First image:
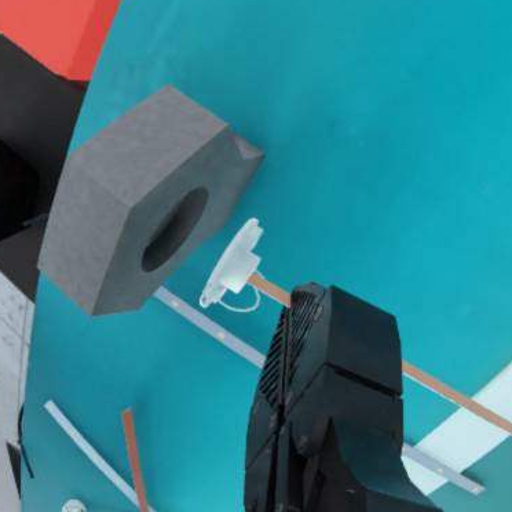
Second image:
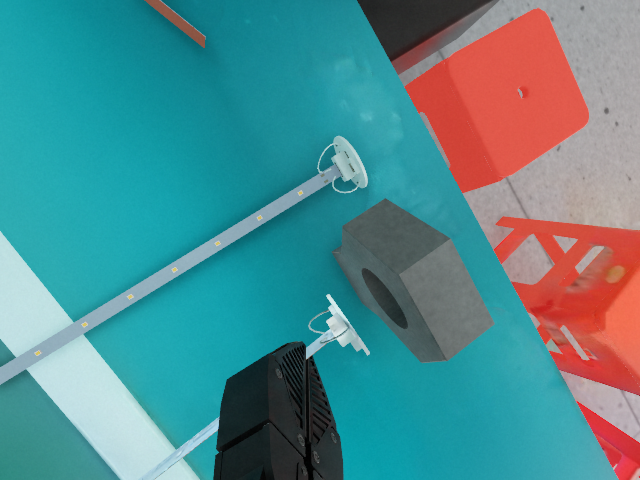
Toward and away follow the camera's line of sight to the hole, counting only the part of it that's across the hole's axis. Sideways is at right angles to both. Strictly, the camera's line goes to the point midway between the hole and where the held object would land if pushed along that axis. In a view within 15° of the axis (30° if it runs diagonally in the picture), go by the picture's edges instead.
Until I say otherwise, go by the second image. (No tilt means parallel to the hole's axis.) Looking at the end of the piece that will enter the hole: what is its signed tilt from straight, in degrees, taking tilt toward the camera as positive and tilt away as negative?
6°

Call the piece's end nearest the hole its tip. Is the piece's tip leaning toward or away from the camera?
It's leaning toward the camera.

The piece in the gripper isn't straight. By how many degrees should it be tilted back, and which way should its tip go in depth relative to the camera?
6°, tip away from the camera

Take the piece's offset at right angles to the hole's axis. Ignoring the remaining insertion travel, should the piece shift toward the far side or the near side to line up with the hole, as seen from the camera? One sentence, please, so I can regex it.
It should shift toward the near side.

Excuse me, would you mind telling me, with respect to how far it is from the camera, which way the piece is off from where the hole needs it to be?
Too far from the camera

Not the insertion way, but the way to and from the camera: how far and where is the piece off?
3 mm too far from the camera
